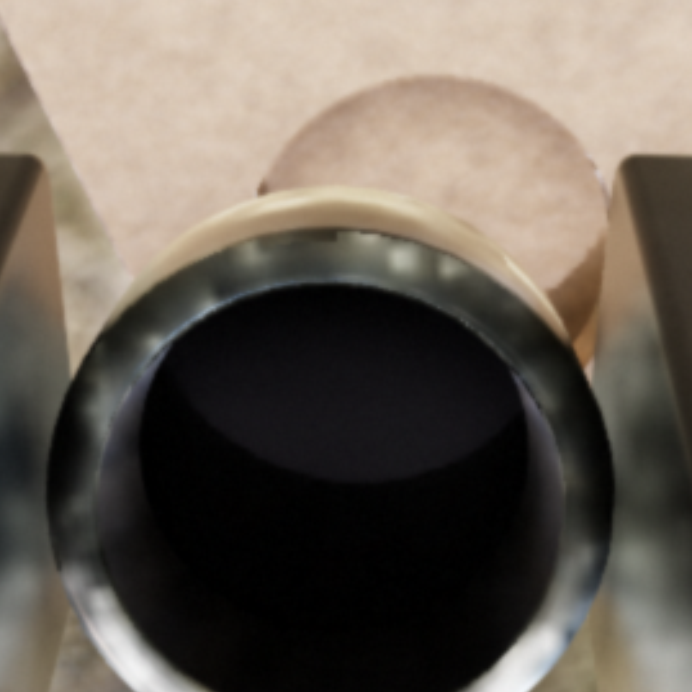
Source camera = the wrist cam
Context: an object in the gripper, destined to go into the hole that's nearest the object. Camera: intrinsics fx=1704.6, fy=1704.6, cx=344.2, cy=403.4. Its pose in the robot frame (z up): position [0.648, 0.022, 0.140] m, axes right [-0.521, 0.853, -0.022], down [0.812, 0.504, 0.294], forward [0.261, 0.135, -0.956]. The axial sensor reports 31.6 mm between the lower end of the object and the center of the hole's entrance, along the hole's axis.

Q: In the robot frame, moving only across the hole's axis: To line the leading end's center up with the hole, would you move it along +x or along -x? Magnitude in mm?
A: 3.8 mm -x
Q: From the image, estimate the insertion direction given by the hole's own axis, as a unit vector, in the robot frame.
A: [0.00, 0.00, -1.00]
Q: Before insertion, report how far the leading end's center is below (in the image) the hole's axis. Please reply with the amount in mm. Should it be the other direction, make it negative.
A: 1.2
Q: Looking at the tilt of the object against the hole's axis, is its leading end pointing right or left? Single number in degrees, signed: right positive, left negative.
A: 0
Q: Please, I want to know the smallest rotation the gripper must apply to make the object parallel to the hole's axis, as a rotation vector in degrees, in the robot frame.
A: [0, 0, 0]
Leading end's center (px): x=334, y=433
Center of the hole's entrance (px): x=431, y=266
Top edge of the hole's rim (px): x=434, y=74
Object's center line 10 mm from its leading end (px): x=330, y=506
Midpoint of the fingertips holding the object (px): x=336, y=361
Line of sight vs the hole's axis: 13 deg
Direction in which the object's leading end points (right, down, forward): [0.01, -0.29, 0.96]
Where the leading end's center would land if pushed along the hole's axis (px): x=348, y=283
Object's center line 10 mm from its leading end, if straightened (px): x=328, y=507
